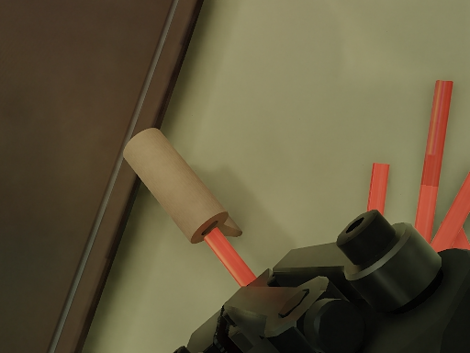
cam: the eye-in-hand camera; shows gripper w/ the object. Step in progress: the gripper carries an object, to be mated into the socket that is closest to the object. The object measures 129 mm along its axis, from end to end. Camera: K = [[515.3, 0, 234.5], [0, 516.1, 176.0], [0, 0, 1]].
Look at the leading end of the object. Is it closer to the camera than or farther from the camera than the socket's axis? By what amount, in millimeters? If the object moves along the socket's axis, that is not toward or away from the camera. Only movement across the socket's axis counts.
Closer, 0.5 mm

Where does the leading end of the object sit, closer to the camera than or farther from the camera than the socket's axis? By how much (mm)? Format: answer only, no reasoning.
Closer, 0.5 mm

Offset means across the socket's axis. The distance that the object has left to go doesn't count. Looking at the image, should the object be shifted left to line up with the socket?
No
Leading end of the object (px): [210, 233]
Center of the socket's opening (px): [209, 228]
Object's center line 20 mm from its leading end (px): [244, 276]
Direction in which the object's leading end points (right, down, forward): [-0.60, -0.71, 0.35]
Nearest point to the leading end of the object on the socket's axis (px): [212, 231]
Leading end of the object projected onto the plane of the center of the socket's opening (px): [207, 229]
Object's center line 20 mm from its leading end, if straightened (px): [245, 276]
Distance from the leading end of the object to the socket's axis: 1.1 mm
